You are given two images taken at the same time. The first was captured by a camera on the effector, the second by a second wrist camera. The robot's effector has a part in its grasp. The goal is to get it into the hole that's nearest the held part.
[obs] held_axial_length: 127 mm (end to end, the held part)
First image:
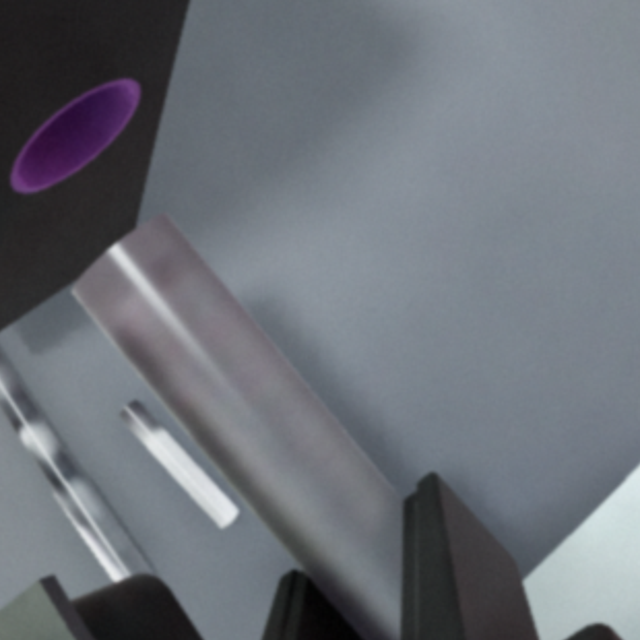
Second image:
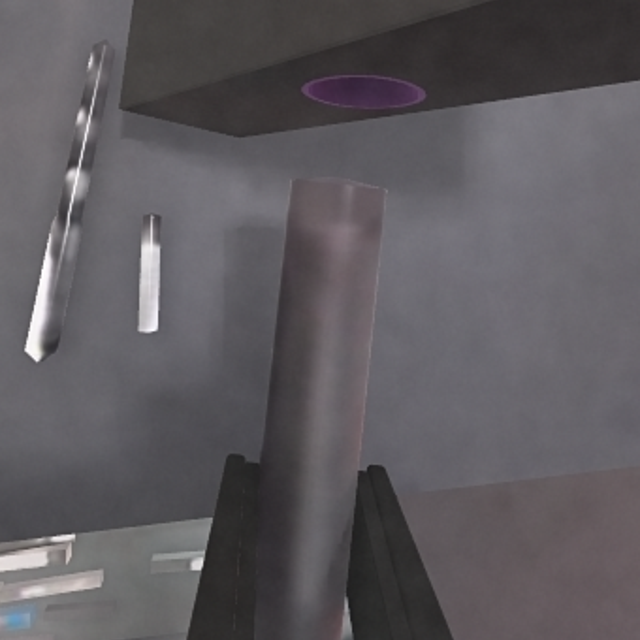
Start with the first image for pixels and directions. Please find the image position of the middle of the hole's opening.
(76, 137)
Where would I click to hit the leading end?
(114, 246)
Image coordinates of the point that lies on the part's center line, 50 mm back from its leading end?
(305, 480)
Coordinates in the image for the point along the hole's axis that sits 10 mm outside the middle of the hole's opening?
(109, 179)
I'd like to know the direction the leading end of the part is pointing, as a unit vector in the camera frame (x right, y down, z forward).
[-0.63, -0.77, -0.02]
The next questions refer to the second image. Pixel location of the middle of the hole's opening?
(363, 93)
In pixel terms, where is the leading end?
(339, 177)
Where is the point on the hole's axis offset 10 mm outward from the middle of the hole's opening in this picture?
(360, 135)
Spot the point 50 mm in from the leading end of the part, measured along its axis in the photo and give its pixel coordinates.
(314, 411)
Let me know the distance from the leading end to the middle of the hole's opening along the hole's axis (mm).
20.7 mm
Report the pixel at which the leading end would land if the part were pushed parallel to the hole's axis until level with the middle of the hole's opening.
(345, 86)
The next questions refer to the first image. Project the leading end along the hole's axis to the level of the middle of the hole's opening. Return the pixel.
(44, 156)
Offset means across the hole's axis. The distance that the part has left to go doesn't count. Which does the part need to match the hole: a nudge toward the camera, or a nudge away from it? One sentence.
It needs a nudge away from the camera.
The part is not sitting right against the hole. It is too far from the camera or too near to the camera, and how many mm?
Too near to the camera, by 2.4 mm.
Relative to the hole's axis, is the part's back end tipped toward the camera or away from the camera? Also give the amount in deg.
away, 6 degrees
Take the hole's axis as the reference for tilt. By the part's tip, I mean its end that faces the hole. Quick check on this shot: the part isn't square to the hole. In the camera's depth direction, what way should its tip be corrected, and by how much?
Away from the camera, 6°
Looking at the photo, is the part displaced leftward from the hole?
Yes
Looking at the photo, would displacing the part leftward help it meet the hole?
No
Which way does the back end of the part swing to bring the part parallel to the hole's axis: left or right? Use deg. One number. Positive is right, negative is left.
-1
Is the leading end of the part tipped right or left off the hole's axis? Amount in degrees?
left, 1 degree
